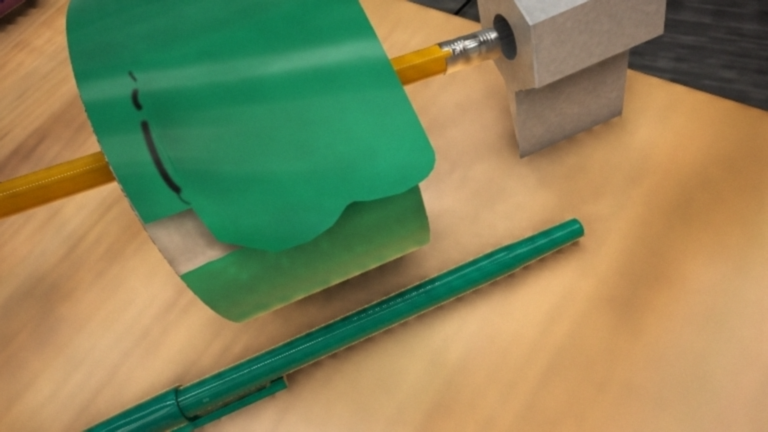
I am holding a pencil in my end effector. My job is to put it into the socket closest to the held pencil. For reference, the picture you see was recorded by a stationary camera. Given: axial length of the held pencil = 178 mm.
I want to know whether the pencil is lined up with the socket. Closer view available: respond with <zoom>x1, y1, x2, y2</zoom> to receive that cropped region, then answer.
<zoom>400, 0, 560, 160</zoom>
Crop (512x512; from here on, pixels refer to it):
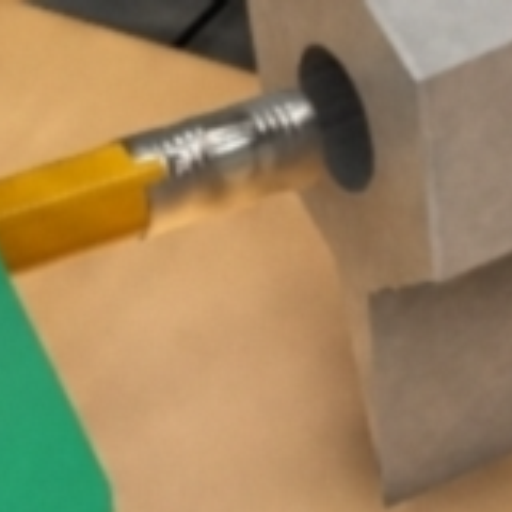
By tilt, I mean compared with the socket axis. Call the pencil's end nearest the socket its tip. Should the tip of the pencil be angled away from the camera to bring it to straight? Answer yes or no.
no
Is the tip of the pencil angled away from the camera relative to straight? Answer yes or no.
yes
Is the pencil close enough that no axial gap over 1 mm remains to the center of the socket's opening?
No
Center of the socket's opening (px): (334, 119)
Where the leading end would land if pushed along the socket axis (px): (338, 120)
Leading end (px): (297, 137)
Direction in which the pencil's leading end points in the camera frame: [0.92, -0.35, 0.19]
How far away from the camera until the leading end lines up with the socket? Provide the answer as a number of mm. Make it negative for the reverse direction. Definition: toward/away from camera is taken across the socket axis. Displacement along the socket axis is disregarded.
+0.8
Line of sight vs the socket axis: 68°
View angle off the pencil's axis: 62°
